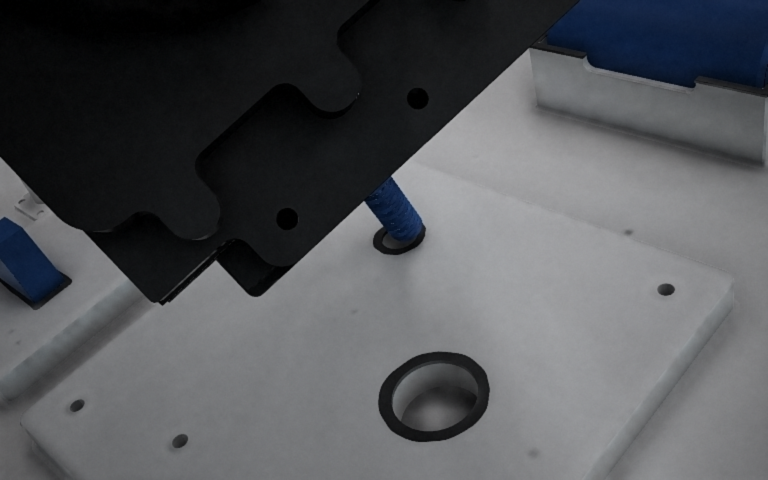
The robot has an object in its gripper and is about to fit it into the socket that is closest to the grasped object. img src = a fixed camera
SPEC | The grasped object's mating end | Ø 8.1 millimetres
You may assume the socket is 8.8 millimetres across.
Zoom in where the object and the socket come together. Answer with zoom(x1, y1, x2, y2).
zoom(350, 160, 490, 300)
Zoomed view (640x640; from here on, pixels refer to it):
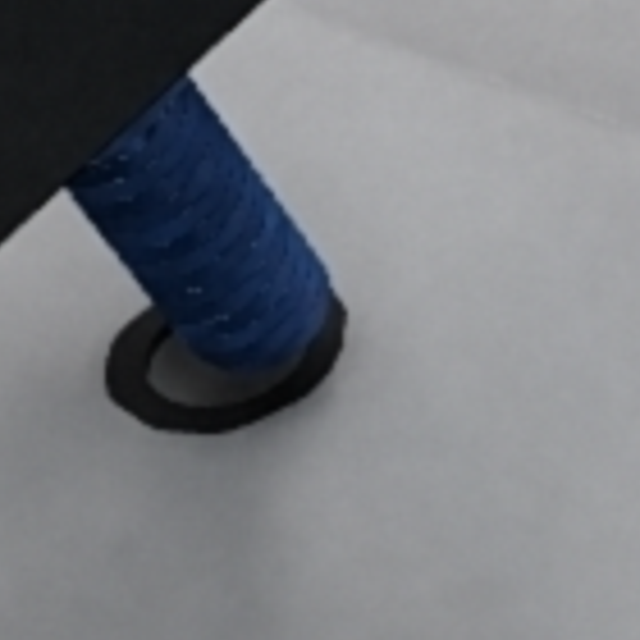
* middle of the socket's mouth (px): (226, 348)
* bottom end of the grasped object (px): (259, 311)
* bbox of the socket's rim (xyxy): [144, 292, 309, 406]
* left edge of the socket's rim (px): (144, 373)
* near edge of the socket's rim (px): (241, 401)
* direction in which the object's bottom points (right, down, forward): [0.44, 0.55, 0.71]
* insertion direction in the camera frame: [0.24, 0.73, 0.64]
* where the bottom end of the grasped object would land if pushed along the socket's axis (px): (274, 362)
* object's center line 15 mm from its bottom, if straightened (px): (191, 82)
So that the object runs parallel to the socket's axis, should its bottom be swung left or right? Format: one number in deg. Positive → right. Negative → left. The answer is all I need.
-14
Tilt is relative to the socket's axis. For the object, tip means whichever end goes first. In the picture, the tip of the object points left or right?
right
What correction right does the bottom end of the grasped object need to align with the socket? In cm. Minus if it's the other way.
-0.2
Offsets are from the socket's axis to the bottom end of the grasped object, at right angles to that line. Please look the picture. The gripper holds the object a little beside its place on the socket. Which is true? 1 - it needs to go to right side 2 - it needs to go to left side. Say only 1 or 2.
2
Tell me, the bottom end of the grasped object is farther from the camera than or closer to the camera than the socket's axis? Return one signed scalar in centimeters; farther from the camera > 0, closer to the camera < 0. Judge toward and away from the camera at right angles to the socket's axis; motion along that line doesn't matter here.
-0.2
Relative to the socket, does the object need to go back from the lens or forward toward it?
Back from the lens, 2 mm.
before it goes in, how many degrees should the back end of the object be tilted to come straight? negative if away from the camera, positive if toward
-8°
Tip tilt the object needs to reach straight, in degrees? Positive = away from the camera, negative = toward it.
-8°
